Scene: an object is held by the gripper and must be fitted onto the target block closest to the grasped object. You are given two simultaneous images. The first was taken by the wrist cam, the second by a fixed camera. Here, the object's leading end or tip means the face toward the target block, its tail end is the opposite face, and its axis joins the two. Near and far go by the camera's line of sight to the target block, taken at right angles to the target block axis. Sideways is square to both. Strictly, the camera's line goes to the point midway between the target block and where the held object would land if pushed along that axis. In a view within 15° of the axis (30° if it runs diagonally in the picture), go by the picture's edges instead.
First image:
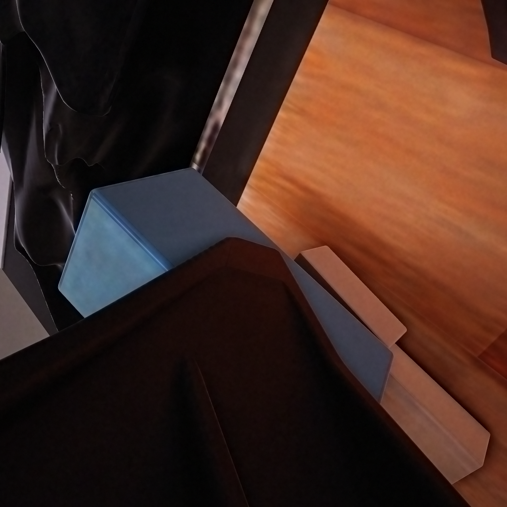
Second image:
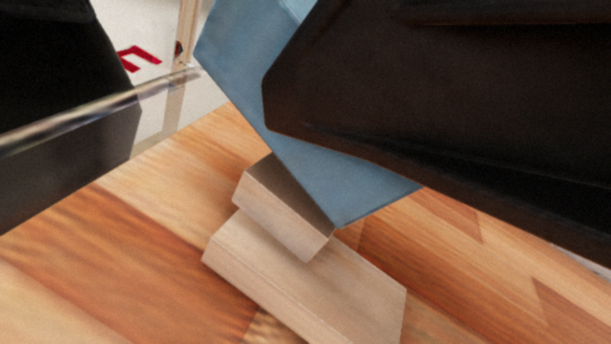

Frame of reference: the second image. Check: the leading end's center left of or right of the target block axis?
left
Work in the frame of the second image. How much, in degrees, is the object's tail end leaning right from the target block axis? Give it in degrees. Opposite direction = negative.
13
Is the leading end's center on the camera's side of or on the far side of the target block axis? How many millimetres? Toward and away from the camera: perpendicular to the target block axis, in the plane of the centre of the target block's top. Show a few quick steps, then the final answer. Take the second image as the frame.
The second image: leading end at (292,127), target block at (310,179)
The first image: leading end at (256,292), target block at (304,333)
Let g be the gap along the axis, d the offset away from the second image's camera, and s the offset to the right in the second image
s ≈ -12.6 mm
In the second image it looks 9.8 mm out along the axis: 0.77 g + 0.63 d + 0.06 s = 9.8
In the first image it looks 4.8 mm out along the axis: 0.6 g - 0.73 d - 0.32 s = 4.8
Solving: g = 8.7 mm, d = 6.1 mm
Answer: 6.1 mm to the far side
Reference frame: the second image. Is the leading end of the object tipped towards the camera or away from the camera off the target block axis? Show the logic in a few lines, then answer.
If it were straight, the object would be seen about 58° from end-on
It's seen about 53° from end-on
Its tail end leans 58 - 53 = 5° towards the camera, so its leading end points away from the camera
Answer: away
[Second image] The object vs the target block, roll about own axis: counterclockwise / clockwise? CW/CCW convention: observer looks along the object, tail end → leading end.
clockwise
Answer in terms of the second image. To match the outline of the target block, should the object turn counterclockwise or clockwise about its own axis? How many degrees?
2 degrees counterclockwise
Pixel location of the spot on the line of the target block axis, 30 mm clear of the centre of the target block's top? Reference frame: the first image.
(221,383)
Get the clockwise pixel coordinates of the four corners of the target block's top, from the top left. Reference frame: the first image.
(299,249), (391,349), (310,413), (240,322)
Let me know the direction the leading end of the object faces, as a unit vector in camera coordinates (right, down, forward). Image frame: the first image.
[0.48, -0.32, 0.82]
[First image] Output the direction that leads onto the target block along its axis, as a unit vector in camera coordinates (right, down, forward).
[0.62, -0.13, 0.77]
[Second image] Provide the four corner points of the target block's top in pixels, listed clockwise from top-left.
(242,169), (296,133), (364,186), (330,241)
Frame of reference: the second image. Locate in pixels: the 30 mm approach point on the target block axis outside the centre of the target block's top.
(364,98)
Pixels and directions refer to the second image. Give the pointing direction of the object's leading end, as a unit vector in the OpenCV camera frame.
[-0.58, 0.47, 0.66]
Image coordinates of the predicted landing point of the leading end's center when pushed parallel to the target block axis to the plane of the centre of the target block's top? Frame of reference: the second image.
(281,148)
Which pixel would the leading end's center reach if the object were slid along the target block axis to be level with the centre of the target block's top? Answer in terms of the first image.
(277,284)
